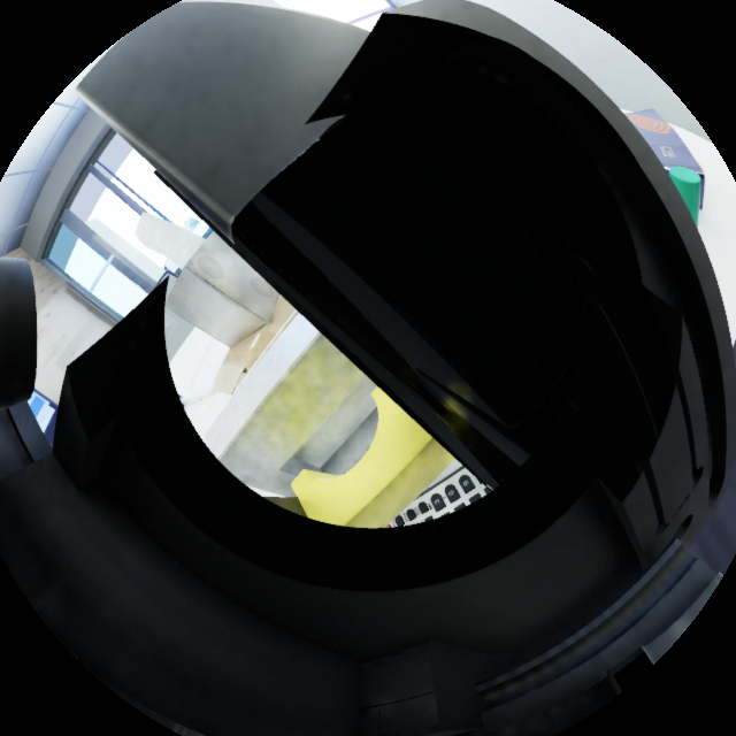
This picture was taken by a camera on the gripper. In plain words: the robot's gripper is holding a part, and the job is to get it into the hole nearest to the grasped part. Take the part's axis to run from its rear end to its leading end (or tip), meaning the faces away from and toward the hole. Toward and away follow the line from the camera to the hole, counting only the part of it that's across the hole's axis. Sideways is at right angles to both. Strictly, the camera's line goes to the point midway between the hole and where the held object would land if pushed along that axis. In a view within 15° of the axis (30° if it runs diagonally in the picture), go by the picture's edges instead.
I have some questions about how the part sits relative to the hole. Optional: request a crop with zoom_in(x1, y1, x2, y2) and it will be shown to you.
zoom_in(230, 350, 450, 570)
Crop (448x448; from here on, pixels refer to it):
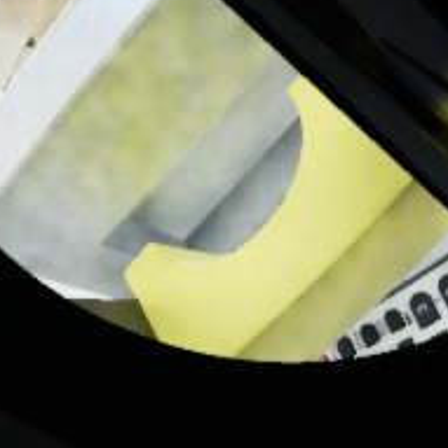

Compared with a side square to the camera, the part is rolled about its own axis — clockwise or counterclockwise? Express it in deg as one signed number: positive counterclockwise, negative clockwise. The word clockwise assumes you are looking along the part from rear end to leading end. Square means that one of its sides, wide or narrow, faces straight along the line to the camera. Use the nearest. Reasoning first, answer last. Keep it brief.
Across its leading end, its midline runs from (174, 279) to (359, 74)
Square to the camera, that would run from (141, 267) to (378, 100)
So it's rolled about 22° counterclockwise
So: 22

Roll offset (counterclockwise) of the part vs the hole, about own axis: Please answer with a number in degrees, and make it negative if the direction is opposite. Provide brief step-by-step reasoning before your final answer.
Across its leading end, its midline runs from (174, 279) to (359, 74)
Matched to the hole, that would run from (167, 278) to (364, 78)
So it's rolled about 4° counterclockwise
So: 4

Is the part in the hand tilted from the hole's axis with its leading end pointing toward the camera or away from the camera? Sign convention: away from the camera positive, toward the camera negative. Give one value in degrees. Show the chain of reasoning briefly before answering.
Leading end at (260, 186)
20 mm back along its center line: (315, 259)
If it were straight, that would be at (312, 255)
The difference has a component of 5.4 px away from the camera
At about 2.79 px/mm, that's 5.4 / 2.79 = 1.9 mm
Its rear end leans asin(1.9 / 20) = 5° that way, so its leading end points toward the camera
So: -5

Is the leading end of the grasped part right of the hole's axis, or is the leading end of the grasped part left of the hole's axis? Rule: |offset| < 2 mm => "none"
none
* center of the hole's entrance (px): (247, 165)
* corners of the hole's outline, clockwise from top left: (304, 14), (383, 88), (204, 278), (99, 244)
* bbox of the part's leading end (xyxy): [121, 45, 392, 285]
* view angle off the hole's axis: 49°
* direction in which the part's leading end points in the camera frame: [-0.51, -0.52, 0.69]
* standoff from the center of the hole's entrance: 6.5 mm
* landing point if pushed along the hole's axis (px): (246, 166)
